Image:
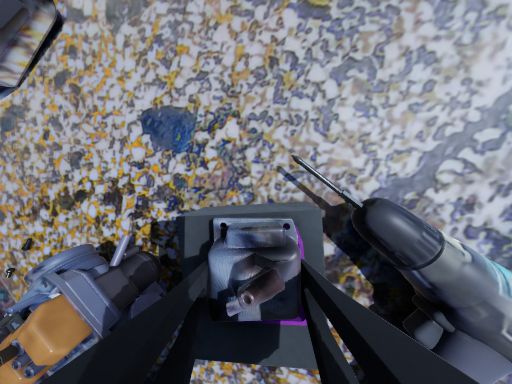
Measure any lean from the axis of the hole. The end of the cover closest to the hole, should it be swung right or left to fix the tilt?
It should be swung right.
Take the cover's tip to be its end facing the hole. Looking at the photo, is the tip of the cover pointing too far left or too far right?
It's pointing too far left.
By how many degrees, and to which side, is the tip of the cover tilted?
8.1° to the left
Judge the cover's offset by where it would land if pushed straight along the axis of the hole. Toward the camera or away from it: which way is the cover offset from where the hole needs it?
Toward
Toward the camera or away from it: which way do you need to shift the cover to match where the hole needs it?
Away
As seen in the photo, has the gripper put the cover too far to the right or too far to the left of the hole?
It has put it too far to the left.
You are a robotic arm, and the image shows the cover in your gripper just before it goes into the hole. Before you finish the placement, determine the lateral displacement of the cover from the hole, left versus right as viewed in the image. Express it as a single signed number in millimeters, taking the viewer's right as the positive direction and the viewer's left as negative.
-6 mm
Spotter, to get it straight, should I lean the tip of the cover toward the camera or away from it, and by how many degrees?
Toward the camera, 2.1°
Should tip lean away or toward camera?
toward
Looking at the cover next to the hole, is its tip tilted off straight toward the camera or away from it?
Its tip is tilted off away from the camera.
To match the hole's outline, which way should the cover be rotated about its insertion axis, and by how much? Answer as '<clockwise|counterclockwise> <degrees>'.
counterclockwise 5.1
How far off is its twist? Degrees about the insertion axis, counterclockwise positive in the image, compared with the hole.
-5.1
